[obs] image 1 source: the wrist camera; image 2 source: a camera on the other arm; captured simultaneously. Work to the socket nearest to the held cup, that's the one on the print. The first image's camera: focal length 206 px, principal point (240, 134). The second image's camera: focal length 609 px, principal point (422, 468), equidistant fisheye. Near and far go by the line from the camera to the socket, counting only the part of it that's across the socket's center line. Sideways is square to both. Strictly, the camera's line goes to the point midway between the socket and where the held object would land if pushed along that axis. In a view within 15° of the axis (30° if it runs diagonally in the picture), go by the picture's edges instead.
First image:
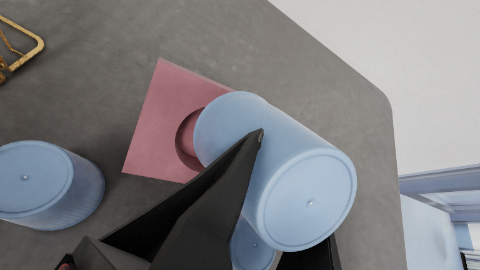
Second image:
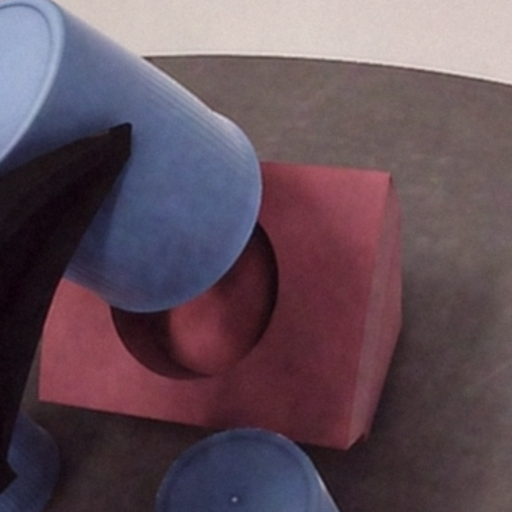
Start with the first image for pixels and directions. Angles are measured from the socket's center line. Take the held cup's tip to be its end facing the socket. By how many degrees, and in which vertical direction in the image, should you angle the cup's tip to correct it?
6° up

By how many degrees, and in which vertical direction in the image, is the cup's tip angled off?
6° down

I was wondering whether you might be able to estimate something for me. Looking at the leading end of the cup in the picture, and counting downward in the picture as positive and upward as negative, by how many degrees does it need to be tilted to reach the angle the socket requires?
-6°

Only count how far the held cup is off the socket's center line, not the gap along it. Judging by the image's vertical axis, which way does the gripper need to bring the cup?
Down

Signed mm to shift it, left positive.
15 mm

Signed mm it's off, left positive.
-15 mm

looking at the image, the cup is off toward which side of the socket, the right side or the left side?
the right side
